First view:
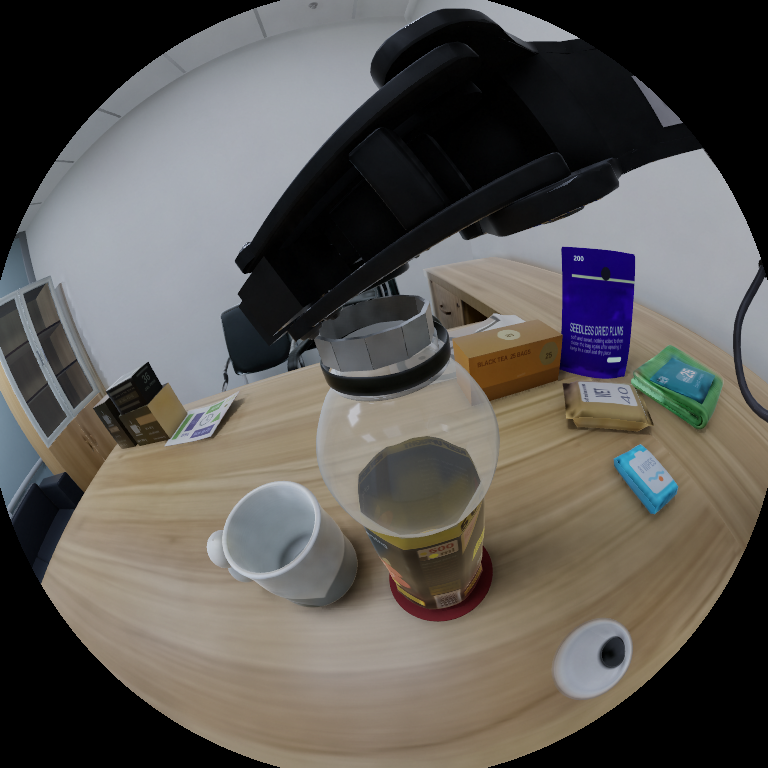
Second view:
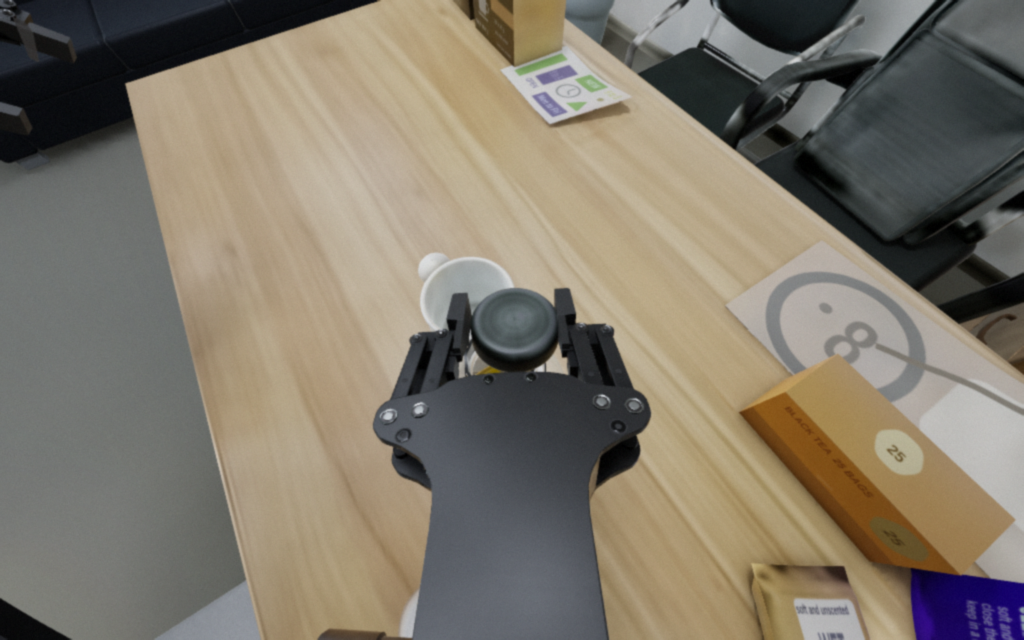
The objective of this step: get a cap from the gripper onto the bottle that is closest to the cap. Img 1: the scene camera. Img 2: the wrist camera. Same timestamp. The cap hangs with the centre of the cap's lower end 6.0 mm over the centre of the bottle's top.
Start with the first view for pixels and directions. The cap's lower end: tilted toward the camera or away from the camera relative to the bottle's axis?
toward

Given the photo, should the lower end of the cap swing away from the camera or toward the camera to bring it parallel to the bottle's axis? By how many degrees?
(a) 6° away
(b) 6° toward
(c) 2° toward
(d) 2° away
a

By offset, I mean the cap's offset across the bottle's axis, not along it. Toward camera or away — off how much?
11 mm away from the camera.

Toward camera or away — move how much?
11 mm toward the camera.

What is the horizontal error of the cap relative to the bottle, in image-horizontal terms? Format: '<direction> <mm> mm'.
left 4 mm

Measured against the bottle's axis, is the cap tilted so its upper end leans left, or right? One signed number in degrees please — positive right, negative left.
-8

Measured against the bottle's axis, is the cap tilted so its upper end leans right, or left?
left
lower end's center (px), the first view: [350, 291]
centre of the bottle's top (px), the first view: [369, 314]
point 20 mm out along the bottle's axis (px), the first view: [351, 248]
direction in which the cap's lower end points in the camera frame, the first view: [0.37, 0.82, 0.43]
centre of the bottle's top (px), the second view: [500, 357]
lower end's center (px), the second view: [515, 334]
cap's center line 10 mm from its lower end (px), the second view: [514, 322]
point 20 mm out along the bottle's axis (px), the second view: [498, 341]
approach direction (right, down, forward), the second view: [0.02, 0.44, 0.90]
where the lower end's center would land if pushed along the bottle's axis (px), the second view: [515, 339]
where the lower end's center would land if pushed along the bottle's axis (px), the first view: [354, 308]

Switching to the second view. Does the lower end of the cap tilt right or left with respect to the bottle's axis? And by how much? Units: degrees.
1° left

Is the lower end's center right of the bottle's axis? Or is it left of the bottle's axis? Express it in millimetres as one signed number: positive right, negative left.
8

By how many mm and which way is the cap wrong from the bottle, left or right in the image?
8 mm right
